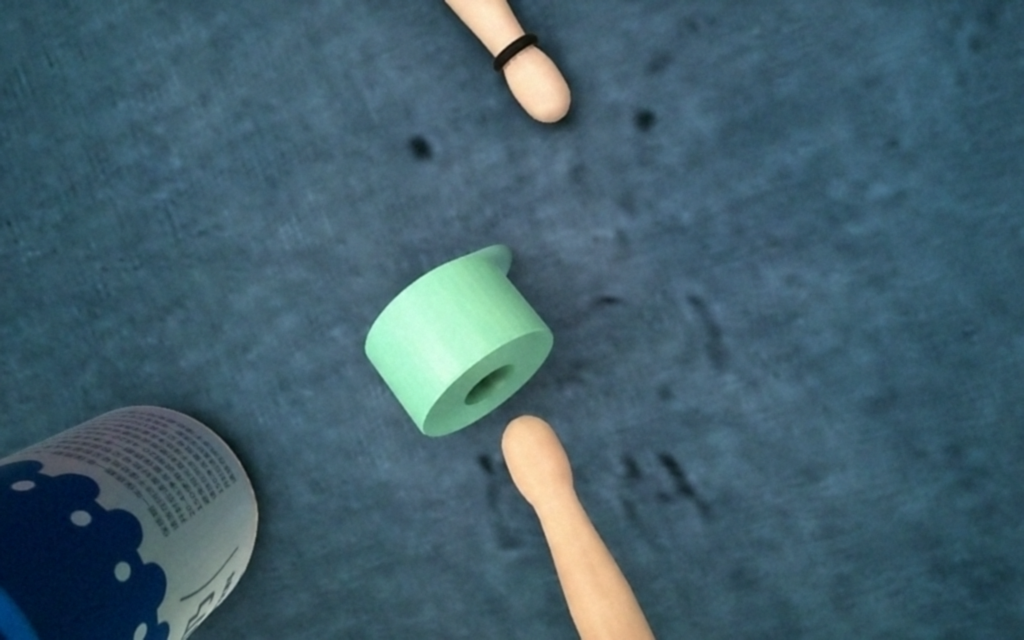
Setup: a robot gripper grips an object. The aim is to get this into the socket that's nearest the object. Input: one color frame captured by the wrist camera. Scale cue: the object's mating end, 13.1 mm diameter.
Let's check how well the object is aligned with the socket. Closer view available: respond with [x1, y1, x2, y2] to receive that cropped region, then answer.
[420, 290, 740, 610]
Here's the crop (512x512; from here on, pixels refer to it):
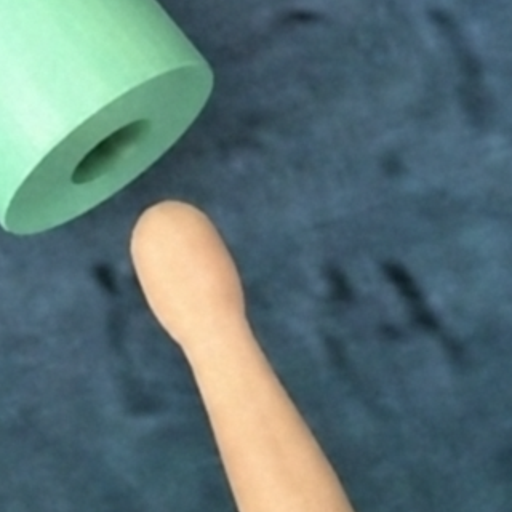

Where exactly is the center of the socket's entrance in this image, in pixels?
(111, 152)

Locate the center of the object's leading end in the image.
(156, 205)

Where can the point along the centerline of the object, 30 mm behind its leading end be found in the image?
(246, 404)

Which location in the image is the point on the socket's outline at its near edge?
(102, 139)

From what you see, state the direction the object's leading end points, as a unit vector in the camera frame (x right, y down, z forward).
[-0.41, -0.89, 0.20]

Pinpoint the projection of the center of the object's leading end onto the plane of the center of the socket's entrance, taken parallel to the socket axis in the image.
(117, 155)

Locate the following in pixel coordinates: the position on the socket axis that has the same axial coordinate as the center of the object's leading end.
(151, 203)

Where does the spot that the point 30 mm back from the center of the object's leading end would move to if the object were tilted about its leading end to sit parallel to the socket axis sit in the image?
(289, 377)

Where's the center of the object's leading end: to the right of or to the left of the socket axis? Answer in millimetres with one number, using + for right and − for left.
0.3

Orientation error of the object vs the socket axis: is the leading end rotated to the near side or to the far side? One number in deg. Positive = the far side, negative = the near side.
-9.1

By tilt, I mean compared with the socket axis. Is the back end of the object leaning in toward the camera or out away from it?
away

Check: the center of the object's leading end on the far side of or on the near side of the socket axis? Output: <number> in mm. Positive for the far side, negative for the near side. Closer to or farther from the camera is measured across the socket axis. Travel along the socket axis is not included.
2.7

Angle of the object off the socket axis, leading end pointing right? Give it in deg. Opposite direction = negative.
13.3

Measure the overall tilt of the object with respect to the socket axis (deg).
16.1°
